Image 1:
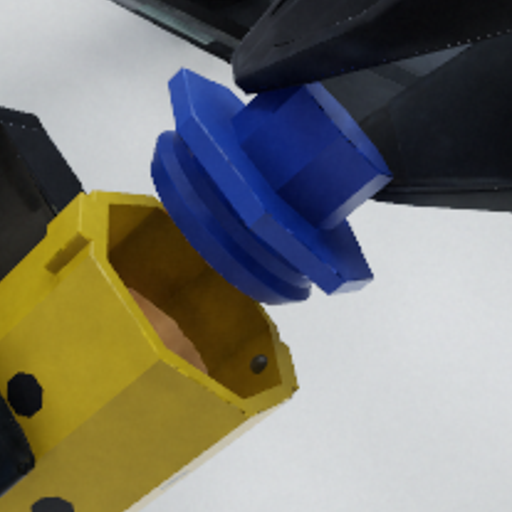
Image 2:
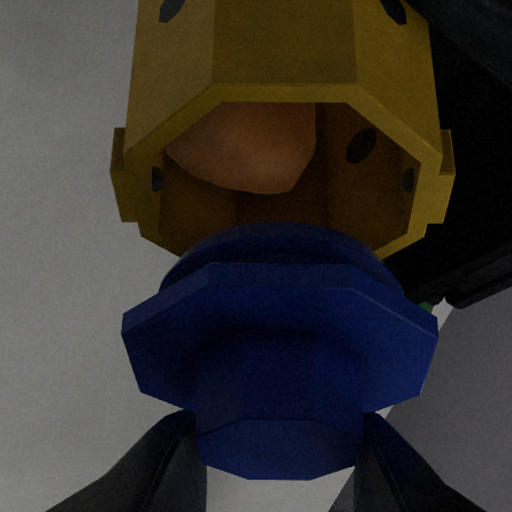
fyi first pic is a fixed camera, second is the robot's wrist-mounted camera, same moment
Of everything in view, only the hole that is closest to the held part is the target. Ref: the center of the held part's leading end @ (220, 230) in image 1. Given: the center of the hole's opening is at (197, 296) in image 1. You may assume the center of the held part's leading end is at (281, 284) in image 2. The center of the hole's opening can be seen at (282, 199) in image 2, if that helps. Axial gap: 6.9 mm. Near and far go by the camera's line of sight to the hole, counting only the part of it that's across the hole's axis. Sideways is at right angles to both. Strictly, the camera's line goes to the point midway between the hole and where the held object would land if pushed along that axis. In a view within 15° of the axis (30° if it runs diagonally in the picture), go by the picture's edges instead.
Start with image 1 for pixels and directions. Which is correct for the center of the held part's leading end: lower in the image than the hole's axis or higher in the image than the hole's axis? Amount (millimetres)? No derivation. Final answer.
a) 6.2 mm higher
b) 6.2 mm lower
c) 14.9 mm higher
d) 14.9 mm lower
a
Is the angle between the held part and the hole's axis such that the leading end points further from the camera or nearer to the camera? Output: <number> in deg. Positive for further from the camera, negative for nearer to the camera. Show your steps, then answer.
Leading end at (220, 230)
20 mm back along its center line: (303, 156)
If it were straight, that would be at (303, 156)
The difference has a component of 1.0 px further from the camera
At about 1.25 px/mm, that's 1.0 / 1.25 = 0.8 mm
Its back end leans asin(0.8 / 20) = 2° that way, so its leading end points nearer to the camera
=> -2
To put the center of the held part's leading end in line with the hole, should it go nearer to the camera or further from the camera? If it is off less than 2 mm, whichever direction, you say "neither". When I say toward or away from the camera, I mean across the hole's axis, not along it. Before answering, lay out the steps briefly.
Image 1: leading end at (220, 230), hole at (197, 296)
Image 2: leading end at (281, 284), hole at (282, 199)
Let g be the gap along the axis, d the offset away from image 1's camera, and s the offset downward in image 1
s ≈ -6.2 mm
In image 1 it looks 10.8 mm out along the axis: 0.92 g + 0.4 d + 0.01 s = 10.8
In image 2 it looks -0.3 mm across the axis (right is positive): -0.5 d - 0.87 s = -0.3
Solving: g = 6.9 mm, d = 11.4 mm
=> nearer
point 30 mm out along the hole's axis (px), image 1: (331, 182)
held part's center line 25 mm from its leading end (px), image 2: (279, 427)
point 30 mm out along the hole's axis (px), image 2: (283, 371)
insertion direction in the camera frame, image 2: [-0.01, -0.88, 0.48]
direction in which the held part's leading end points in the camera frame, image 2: [0.00, -0.89, 0.45]
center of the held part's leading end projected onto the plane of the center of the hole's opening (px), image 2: (281, 249)
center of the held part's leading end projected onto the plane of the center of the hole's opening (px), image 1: (193, 253)
